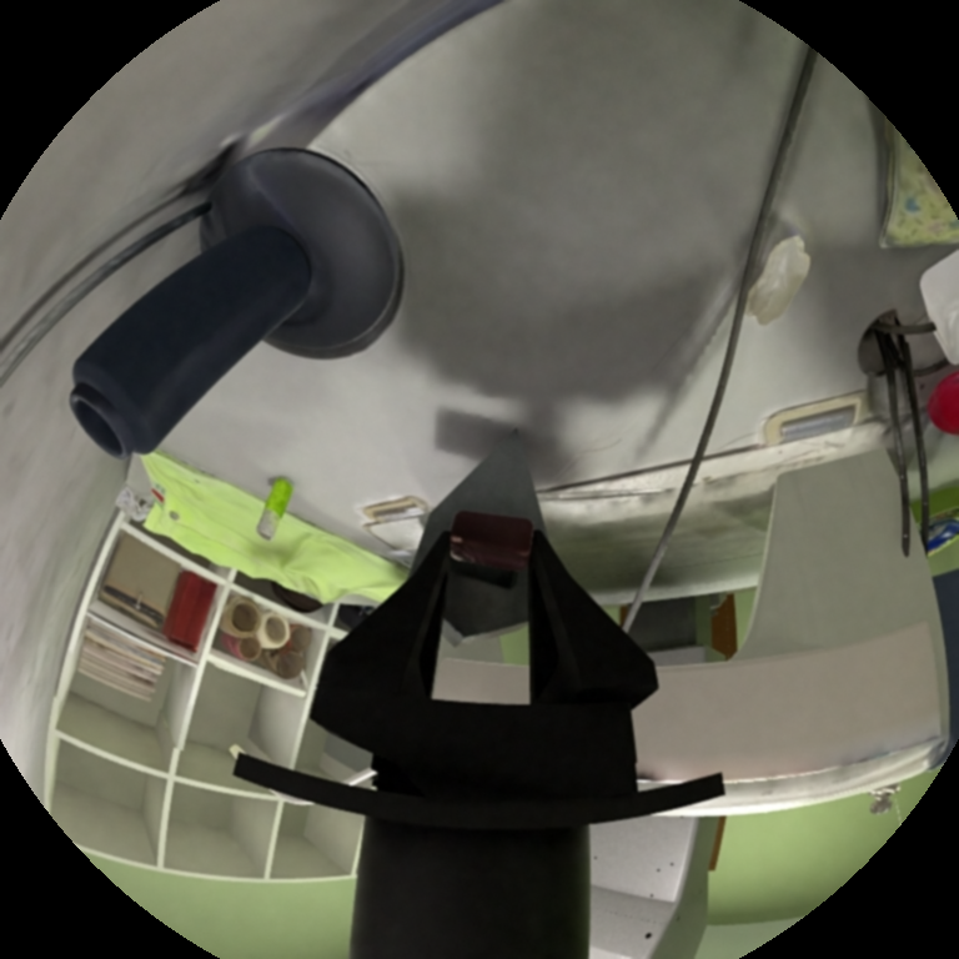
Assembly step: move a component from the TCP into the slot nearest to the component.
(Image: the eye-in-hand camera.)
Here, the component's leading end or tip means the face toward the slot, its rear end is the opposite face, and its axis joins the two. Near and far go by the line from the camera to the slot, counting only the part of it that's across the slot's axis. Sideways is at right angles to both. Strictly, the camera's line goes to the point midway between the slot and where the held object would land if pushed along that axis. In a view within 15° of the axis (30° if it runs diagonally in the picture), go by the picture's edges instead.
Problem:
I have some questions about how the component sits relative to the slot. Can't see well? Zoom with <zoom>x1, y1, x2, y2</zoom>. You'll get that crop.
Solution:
<zoom>430, 480, 570, 620</zoom>
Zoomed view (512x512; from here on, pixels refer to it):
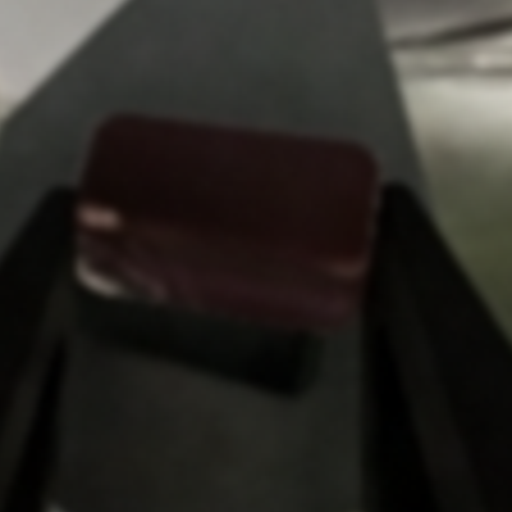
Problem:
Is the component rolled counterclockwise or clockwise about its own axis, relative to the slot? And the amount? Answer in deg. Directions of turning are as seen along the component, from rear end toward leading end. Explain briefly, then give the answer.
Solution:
Across its leading end, its midline runs from [93, 239] to [357, 283]
Matched to the slot, that would run from [94, 238] to [357, 284]
So it's rolled about 1° counterclockwise
=> Counterclockwise, 1 degree
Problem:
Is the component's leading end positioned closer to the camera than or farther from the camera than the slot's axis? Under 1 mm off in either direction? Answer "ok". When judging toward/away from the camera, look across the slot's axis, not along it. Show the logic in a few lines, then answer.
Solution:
Leading end at [223, 262], slot at [195, 309]
Gap along the axis ≈ 16.4 mm
Pushed straight in, it lands at [197, 307]
Its miss has a component of 2.6 px farther from the camera
Scale that way ≈ 7.3 px/mm
Offset = 2.6 / 7.3 = 0.4 mm
=> ok
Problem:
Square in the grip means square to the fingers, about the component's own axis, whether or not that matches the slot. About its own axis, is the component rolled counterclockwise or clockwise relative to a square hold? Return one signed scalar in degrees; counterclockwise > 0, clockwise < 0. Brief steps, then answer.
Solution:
Across its leading end, its midline runs from [93, 239] to [357, 283]
Square in the fingers, that would run from [90, 259] to [359, 263]
So it's rolled about 9° clockwise
=> -9
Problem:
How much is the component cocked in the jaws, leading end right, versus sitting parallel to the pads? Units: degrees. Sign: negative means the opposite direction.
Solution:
8
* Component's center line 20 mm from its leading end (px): [208, 188]
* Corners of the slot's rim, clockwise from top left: [82, 215], [337, 288], [312, 404], [47, 329]
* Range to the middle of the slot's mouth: 17.4 cm
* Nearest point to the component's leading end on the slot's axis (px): [221, 264]
